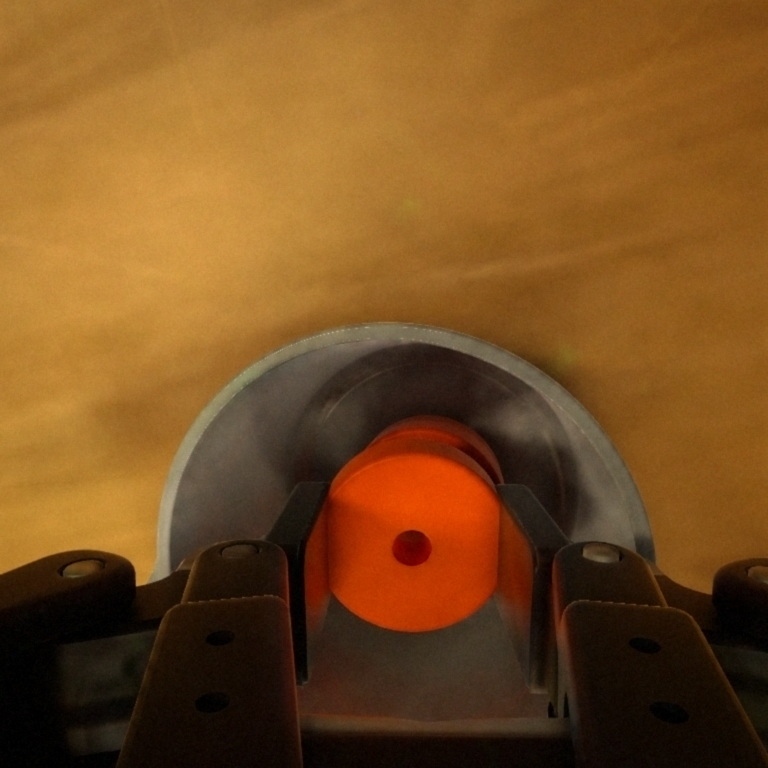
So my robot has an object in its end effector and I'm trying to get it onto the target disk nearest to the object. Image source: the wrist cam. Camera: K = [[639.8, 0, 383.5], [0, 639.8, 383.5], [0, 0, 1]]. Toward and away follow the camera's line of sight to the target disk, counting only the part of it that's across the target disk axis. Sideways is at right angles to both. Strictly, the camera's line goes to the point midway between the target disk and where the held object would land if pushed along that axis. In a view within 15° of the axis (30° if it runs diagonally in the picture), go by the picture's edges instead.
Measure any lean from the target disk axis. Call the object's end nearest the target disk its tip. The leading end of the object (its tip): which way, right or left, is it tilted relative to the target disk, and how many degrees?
Left, 11°
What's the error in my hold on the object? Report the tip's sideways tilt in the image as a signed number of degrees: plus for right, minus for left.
-11°
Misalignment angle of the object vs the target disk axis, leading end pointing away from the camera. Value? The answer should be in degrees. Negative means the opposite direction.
-1
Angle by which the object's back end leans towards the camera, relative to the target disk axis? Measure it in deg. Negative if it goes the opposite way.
-1
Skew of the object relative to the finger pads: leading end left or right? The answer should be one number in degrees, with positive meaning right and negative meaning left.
0
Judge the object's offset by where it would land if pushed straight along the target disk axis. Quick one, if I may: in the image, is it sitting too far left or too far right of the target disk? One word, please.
left
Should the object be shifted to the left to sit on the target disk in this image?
No
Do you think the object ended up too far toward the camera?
Yes
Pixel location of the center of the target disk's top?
[422, 508]
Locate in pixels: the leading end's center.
[412, 523]
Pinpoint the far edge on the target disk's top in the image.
[392, 579]
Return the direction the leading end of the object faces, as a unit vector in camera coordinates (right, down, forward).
[0.02, -0.22, 0.97]
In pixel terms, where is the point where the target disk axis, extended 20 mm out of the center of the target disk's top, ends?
[408, 542]
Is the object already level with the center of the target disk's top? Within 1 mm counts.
No
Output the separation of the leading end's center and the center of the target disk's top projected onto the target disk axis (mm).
14.1
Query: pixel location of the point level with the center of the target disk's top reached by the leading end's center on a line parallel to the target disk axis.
[421, 501]
